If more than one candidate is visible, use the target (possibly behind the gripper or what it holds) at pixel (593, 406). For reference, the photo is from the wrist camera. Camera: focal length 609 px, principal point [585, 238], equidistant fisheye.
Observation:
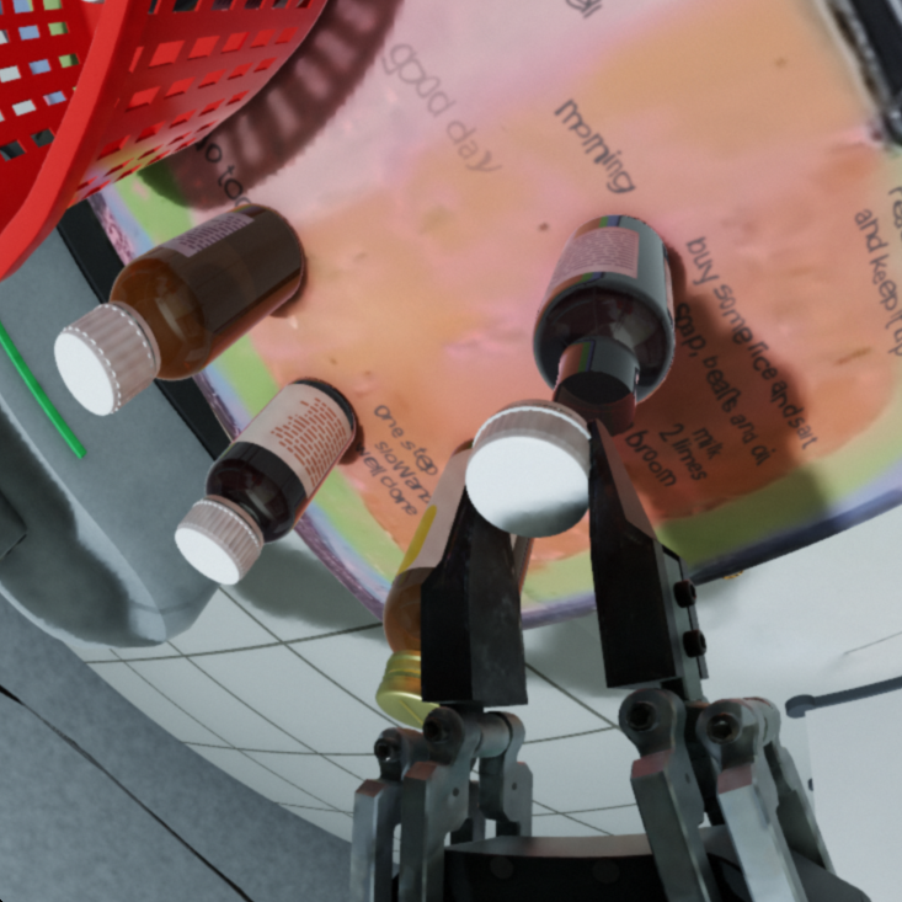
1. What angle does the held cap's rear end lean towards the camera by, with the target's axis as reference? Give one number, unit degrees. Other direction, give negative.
6

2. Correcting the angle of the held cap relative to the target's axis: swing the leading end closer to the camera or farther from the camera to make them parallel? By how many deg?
6° closer

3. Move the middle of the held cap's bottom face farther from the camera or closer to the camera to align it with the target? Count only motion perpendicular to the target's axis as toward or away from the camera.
Closer

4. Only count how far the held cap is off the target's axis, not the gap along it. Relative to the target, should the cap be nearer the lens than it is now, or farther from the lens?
Nearer
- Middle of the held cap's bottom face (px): [540, 450]
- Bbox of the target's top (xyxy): [551, 370, 635, 439]
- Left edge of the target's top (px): [551, 398]
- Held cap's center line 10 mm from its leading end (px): [532, 473]
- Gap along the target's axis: 13.6 mm
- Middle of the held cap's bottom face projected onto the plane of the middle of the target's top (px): [548, 416]
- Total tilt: 7°
